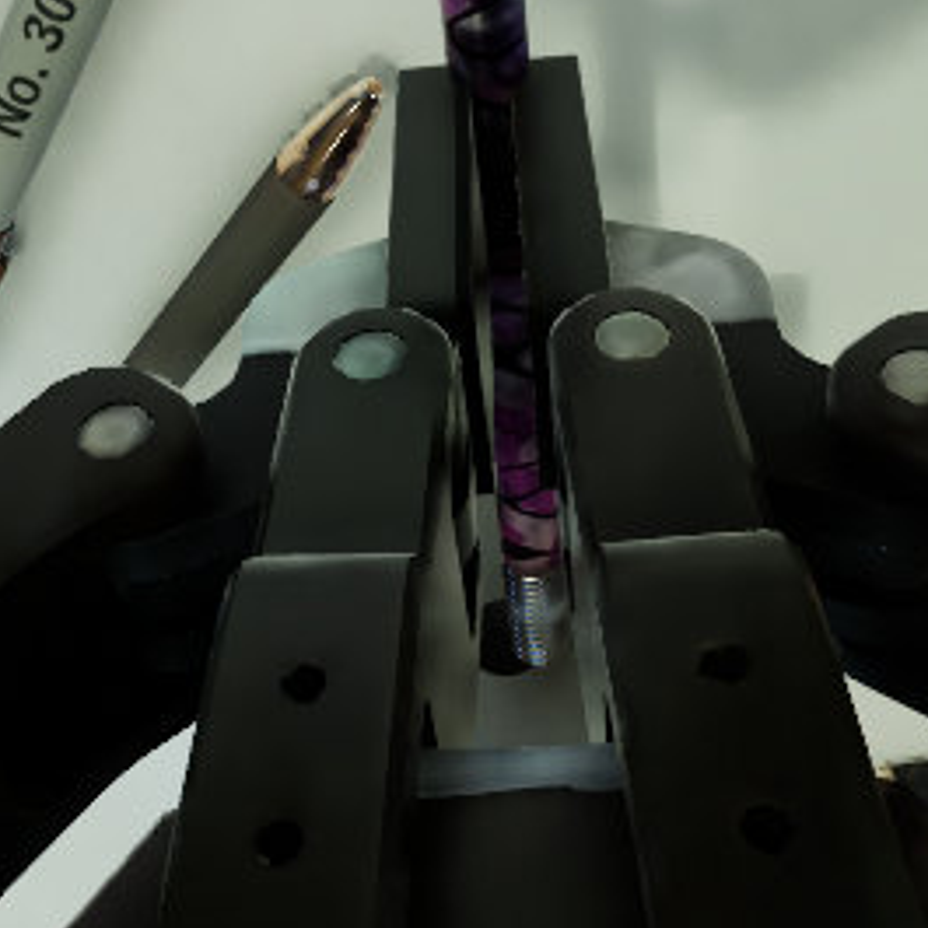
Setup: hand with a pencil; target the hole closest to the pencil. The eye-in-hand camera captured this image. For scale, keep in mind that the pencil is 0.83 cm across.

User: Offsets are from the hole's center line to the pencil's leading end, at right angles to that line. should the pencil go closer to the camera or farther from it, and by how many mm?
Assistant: farther from the camera, 2.0 mm
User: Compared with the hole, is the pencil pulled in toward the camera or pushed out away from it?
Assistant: Pulled in
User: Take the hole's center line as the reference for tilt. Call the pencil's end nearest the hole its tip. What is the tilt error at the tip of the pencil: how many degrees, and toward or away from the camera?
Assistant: 5° toward the camera
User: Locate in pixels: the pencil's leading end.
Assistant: (542, 645)
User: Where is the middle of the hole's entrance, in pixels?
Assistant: (505, 636)
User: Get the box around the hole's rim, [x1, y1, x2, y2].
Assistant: [462, 599, 550, 675]
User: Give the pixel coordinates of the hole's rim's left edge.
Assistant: (462, 640)
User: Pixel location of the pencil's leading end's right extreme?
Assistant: (573, 642)
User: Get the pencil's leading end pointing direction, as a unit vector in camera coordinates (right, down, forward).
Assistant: [0.14, 0.78, 0.61]
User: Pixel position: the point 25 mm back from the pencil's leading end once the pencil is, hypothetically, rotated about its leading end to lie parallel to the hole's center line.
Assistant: (530, 533)
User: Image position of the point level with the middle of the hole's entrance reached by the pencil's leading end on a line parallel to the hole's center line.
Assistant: (542, 646)
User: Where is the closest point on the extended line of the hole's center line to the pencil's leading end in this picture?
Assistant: (505, 635)
